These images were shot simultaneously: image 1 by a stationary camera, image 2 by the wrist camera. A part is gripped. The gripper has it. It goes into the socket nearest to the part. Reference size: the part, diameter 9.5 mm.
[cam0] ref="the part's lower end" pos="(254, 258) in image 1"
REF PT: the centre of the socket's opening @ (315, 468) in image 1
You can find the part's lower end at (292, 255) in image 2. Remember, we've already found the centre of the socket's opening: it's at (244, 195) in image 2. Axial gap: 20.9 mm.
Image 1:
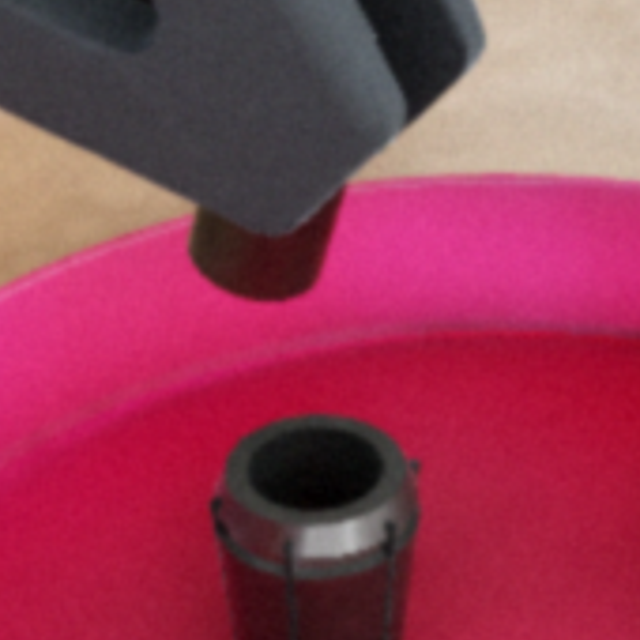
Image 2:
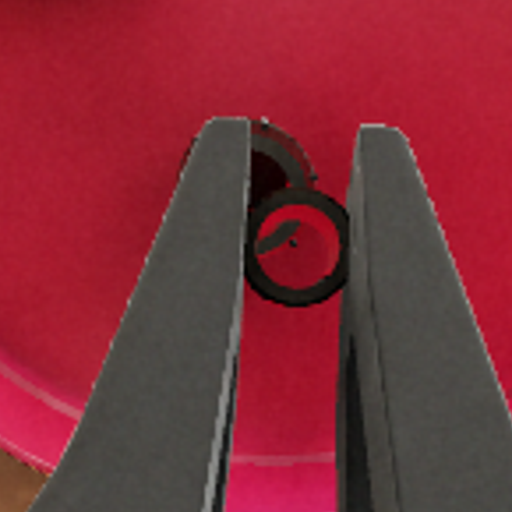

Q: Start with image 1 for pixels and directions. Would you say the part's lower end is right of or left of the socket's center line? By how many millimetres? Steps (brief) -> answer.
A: Leading end at (254, 258), socket at (315, 468)
Gap along the axis ≈ 20.9 mm
Pushed straight in, it lands at (264, 501)
Its miss has a component of 51.6 px left
Scale that way ≈ 13.56 px/mm
Offset = 51.6 / 13.56 = 3.8 mm
Final answer: left, 3.8 mm

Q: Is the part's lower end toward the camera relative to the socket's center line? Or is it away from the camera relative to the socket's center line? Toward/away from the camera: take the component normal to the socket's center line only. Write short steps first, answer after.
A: Leading end at (254, 258), socket at (315, 468)
Gap along the axis ≈ 20.9 mm
Pushed straight in, it lands at (264, 501)
Its miss has a component of 31.0 px toward the camera
Scale that way ≈ 8.33 px/mm
Offset = 31.0 / 8.33 = 3.7 mm
Final answer: toward

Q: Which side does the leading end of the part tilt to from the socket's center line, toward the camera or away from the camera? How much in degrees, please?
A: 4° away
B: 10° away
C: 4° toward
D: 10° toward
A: B

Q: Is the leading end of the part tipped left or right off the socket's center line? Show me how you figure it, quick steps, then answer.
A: Leading end at (254, 258)
10 mm back along its center line: (284, 148)
If it were straight, that would be at (248, 132)
The difference has a component of 35.3 px right
At about 14.86 px/mm, that's 35.3 / 14.86 = 2.4 mm
Its rear end leans asin(2.4 / 10) = 14° that way, so its leading end points left
Final answer: left
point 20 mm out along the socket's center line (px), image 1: (307, 238)
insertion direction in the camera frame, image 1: [0.02, 0.90, 0.44]
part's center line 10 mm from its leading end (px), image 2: (295, 249)
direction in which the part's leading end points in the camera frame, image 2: [-0.02, 0.28, 0.96]
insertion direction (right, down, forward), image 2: [0.01, -0.01, 1.00]
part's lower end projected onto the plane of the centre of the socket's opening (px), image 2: (291, 209)
